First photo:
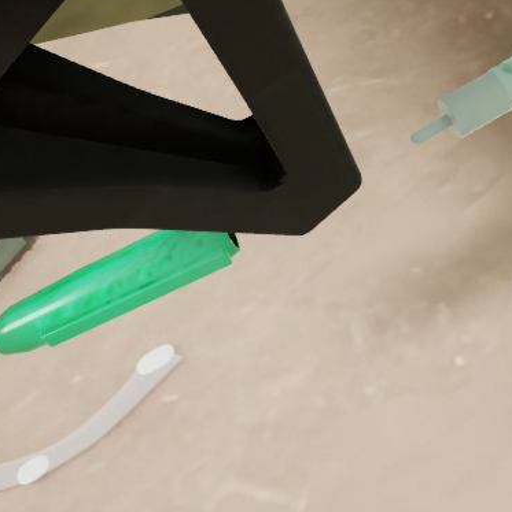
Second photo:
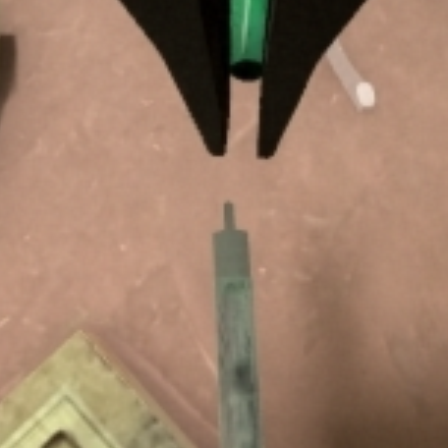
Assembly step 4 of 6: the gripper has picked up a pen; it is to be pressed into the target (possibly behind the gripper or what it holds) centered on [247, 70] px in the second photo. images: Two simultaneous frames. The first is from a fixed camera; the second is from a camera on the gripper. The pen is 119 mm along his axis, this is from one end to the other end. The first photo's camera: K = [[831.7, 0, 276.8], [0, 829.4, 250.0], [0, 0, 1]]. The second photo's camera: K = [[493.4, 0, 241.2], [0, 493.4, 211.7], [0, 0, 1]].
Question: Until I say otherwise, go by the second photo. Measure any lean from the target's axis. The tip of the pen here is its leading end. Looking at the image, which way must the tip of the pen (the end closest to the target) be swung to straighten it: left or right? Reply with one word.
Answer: right
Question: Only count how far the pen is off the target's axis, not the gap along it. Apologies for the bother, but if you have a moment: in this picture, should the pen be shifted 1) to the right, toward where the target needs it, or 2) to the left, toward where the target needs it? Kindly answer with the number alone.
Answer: 1
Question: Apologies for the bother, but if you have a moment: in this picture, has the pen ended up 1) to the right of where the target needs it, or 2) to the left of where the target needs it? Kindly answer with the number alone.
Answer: 2
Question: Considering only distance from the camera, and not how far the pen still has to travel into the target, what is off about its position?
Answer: It is too close to the camera
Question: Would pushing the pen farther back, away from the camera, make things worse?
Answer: No
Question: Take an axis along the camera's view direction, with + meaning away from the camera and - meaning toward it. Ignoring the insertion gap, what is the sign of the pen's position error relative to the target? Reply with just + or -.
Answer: -
